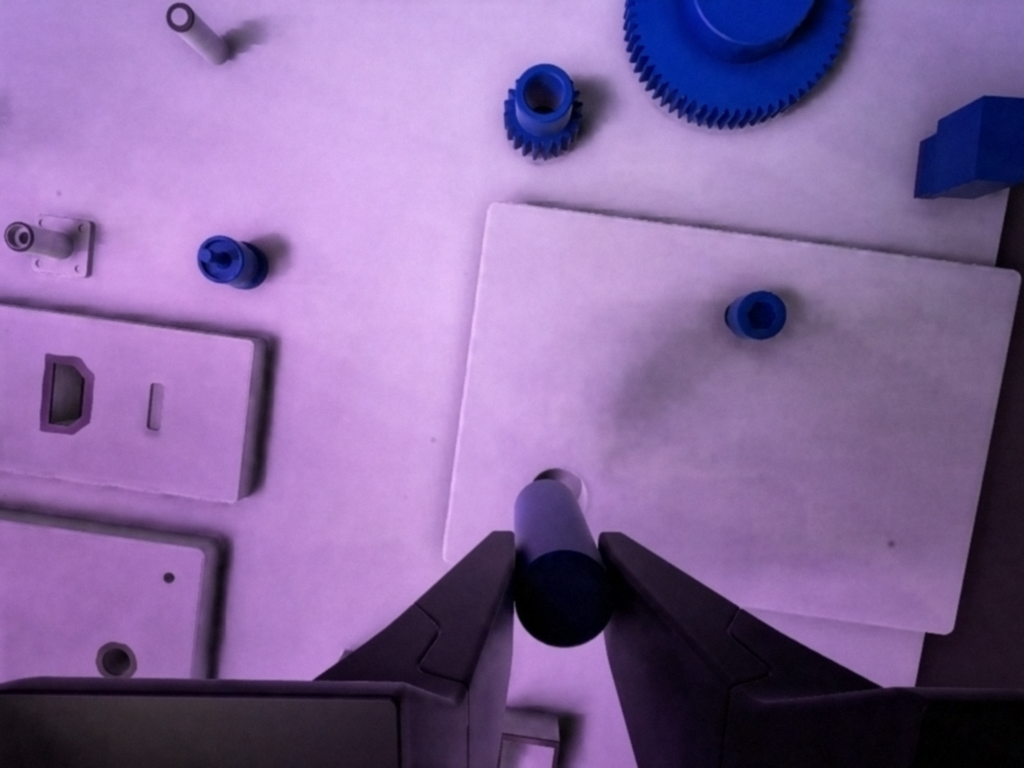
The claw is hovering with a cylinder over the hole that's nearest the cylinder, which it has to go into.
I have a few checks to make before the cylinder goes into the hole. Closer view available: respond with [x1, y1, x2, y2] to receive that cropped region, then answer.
[370, 360, 640, 630]
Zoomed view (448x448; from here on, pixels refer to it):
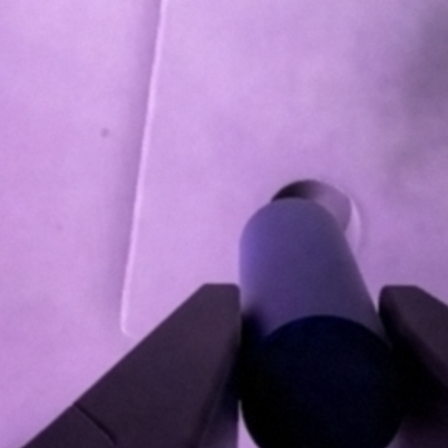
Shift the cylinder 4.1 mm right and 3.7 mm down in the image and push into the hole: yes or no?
Yes. It's already straight, so go ahead.
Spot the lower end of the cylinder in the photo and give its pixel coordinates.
[292, 250]
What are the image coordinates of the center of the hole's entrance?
[310, 227]
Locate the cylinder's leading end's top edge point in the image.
[292, 196]
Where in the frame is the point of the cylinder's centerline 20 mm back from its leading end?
[301, 295]
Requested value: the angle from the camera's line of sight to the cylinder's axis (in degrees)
16
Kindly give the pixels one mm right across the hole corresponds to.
5.8
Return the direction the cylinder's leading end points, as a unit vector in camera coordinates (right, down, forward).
[0.00, -0.06, 1.00]
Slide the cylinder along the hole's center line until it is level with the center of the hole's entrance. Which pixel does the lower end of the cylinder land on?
[287, 206]
